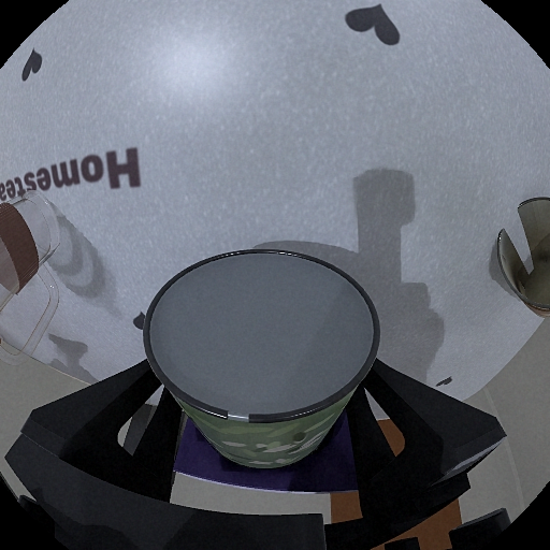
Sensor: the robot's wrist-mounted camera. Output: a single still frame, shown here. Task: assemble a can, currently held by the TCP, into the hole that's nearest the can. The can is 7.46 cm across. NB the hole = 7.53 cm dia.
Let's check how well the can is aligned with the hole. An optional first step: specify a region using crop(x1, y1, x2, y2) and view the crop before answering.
crop(80, 250, 370, 540)
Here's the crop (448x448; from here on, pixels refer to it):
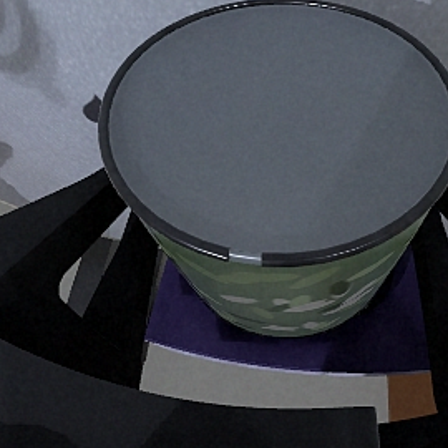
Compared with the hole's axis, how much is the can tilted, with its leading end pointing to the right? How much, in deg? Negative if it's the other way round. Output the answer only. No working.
-0.2
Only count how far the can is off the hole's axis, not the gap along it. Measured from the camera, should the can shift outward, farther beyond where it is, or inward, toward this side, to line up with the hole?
Outward
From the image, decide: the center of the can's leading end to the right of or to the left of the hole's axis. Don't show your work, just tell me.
Left
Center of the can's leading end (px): (285, 242)
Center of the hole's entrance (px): (313, 232)
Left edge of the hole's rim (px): (214, 227)
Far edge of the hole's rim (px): (313, 154)
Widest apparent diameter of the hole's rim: 198 px
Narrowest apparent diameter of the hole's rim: 168 px
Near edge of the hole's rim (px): (313, 328)
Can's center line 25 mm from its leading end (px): (284, 211)
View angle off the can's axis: 23.1°
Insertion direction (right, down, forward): [-0.01, 0.81, 0.58]
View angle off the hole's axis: 24.0°
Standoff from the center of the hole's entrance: 4.2 mm
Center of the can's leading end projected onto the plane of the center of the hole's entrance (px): (286, 246)
